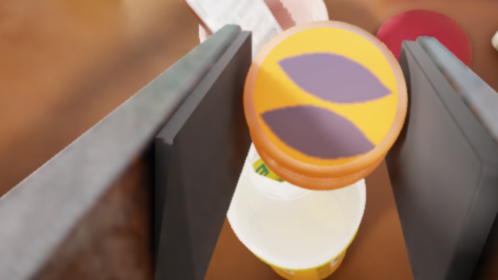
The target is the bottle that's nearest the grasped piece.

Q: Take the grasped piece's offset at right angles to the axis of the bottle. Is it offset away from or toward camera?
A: Toward
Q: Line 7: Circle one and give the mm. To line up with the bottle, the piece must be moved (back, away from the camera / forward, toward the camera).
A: Back, away from the camera, 7.6 mm
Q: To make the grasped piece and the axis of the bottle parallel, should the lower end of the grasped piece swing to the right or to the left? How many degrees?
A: 0°
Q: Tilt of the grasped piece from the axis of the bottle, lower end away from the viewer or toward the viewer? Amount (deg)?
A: Away, 11°
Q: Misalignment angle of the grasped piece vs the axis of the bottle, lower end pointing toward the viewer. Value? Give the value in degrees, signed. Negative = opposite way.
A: -11
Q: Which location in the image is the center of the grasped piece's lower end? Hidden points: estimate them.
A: (321, 119)
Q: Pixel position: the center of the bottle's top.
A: (281, 144)
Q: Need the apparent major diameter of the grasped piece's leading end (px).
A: 142 px
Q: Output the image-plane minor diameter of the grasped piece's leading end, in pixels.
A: 137 px
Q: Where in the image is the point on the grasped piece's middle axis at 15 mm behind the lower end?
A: (323, 101)
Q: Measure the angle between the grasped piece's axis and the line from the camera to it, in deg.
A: 14°
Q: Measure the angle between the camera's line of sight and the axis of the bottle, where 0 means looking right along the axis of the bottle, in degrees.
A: 21°
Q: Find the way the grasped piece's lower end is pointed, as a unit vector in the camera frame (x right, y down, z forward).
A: [0.03, 0.17, 0.98]
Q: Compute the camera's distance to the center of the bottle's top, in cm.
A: 12.4 cm
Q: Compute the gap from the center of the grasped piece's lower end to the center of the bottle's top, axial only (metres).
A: 0.0325 m
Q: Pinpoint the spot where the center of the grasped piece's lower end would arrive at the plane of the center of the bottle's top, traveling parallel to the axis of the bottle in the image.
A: (321, 161)
